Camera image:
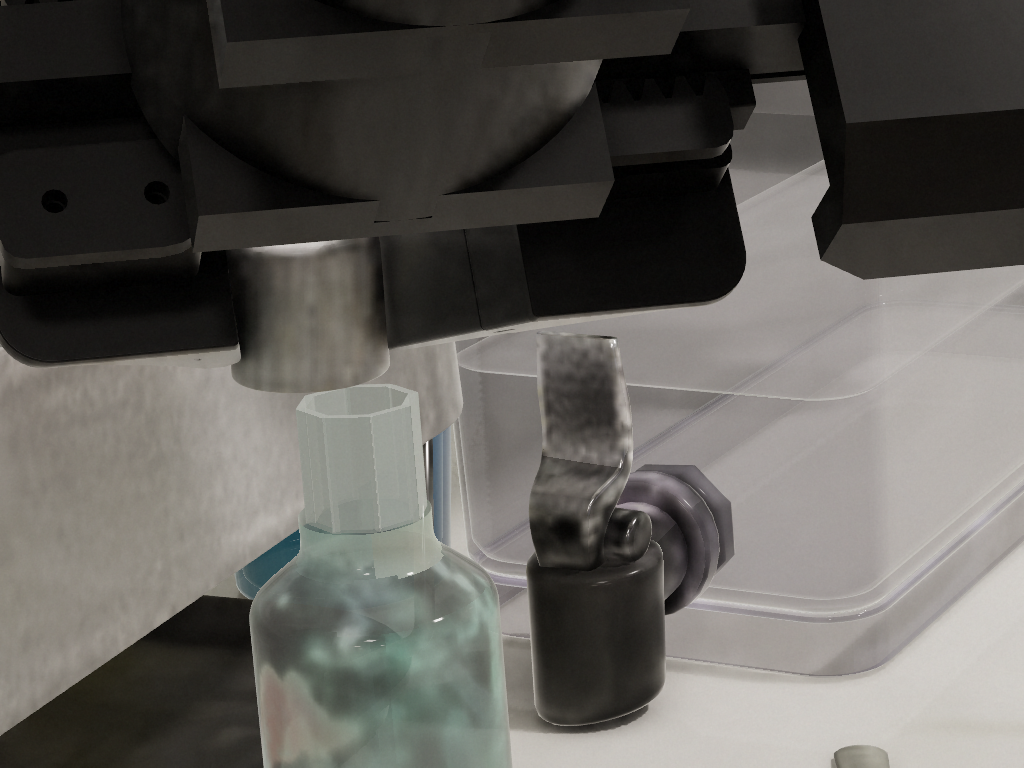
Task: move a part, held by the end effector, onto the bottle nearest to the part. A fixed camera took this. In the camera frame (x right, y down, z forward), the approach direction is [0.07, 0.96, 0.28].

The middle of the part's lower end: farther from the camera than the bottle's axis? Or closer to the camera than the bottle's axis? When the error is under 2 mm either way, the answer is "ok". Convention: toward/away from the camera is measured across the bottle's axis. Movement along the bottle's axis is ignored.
farther
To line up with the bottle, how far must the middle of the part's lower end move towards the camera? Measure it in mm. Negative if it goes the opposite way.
3
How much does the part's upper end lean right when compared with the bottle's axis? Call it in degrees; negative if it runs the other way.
1
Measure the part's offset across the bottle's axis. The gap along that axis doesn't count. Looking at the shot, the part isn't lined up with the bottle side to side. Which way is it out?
Left
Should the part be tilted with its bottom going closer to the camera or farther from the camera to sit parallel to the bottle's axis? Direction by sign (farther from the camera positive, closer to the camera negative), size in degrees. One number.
-1
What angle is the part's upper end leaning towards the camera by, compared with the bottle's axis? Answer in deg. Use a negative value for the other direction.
1
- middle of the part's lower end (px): (311,370)
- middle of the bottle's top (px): (357,400)
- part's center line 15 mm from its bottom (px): (303,270)
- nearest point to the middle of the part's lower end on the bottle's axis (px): (355,373)
